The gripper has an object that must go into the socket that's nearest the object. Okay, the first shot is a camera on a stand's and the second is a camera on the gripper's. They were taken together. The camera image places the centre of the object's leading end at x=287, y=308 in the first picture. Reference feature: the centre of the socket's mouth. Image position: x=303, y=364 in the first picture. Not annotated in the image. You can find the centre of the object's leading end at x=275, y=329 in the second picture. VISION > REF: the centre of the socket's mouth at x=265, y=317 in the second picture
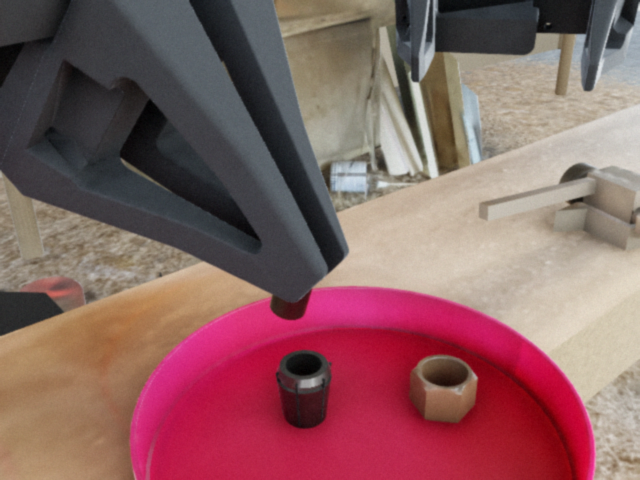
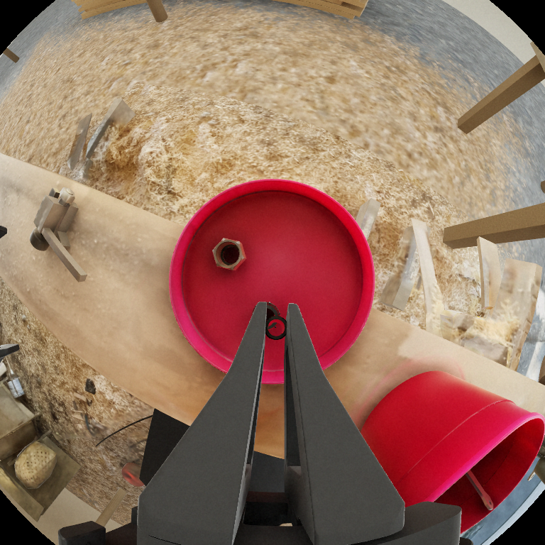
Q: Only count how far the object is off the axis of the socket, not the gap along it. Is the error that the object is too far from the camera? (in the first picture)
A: No

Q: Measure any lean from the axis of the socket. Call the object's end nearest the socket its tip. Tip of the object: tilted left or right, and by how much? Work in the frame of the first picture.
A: Left by 13.7°

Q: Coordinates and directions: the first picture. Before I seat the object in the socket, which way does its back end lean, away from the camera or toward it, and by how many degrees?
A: Toward the camera, by 9.5 degrees.

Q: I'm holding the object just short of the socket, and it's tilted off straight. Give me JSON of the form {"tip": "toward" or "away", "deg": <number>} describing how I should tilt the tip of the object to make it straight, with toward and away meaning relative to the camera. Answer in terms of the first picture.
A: {"tip": "toward", "deg": 9.5}

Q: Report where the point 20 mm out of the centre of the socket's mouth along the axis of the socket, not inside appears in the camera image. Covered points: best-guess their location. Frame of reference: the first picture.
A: x=301, y=303

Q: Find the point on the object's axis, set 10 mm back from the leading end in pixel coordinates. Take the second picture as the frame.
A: x=275, y=328

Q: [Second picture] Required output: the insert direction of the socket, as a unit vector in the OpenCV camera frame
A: [0.01, -0.01, 1.00]

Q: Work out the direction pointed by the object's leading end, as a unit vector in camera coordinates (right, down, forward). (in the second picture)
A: [-0.02, 0.28, 0.96]

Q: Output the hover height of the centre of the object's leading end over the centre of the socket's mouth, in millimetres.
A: 20.9

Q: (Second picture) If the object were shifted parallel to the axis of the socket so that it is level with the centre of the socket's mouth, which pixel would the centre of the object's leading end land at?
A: x=275, y=320

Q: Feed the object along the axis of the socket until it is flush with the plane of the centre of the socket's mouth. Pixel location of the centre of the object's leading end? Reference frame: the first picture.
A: x=290, y=373

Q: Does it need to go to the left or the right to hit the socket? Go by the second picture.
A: left

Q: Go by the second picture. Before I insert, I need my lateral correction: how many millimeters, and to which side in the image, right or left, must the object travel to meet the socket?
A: 5.1 mm, left
